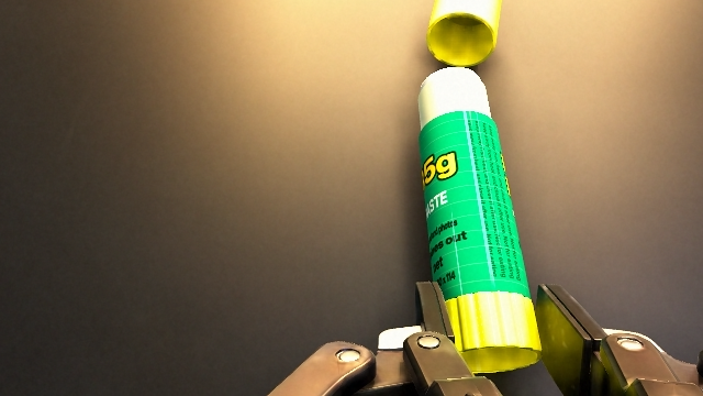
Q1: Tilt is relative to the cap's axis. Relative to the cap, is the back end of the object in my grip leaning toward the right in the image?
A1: Yes
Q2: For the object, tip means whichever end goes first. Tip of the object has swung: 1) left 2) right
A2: 1
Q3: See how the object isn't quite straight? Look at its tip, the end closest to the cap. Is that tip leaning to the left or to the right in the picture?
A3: Left
